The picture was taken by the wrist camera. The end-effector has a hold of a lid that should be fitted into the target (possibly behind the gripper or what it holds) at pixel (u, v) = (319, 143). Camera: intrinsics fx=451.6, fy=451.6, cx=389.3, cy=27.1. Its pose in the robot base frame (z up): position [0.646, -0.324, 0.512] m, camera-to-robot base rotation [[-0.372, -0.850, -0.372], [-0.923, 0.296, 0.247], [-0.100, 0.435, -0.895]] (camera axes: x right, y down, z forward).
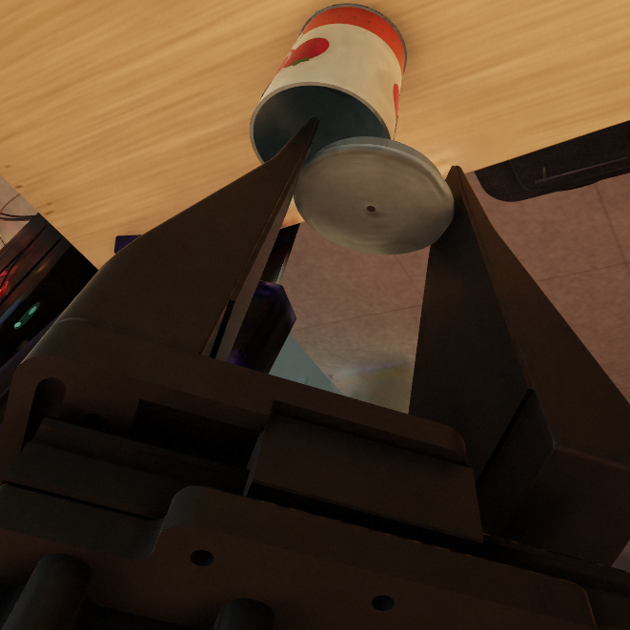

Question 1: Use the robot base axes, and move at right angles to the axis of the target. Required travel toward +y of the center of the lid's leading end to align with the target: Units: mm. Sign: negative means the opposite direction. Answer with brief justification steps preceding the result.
Move to the right ≈ -19.5 mm, along [-0.58, -0.81, 0.00]
Move further from the camera ≈ -3.9 mm, along [-0.81, 0.58, 0.00]
y: -19.5 × -0.81 + -3.9 × 0.58 = 13.5 mm
=> 13.5
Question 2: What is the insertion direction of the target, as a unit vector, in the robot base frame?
[0.00, 0.00, -1.00]
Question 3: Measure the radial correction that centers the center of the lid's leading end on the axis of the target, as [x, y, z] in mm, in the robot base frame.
[14.4, 13.6, 0.0]
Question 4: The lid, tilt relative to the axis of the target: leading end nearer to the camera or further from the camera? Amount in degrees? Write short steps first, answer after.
Leading end at [375, 186]
10 mm back along its center line: [370, 216]
If it were straight, that would be at [370, 213]
The difference has a component of 2.7 px further from the camera
At about 2.58 px/mm, that's 2.7 / 2.58 = 1.0 mm
Its back end leans asin(1.0 / 10) = 6° that way, so its leading end points nearer to the camera
=> Nearer, 6°
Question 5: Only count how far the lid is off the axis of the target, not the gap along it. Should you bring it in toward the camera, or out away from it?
In toward the camera
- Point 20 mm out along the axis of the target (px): [302, 192]
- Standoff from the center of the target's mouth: 7.7 mm
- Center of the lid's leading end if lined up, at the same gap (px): [313, 160]
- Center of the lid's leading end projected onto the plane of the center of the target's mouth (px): [378, 167]
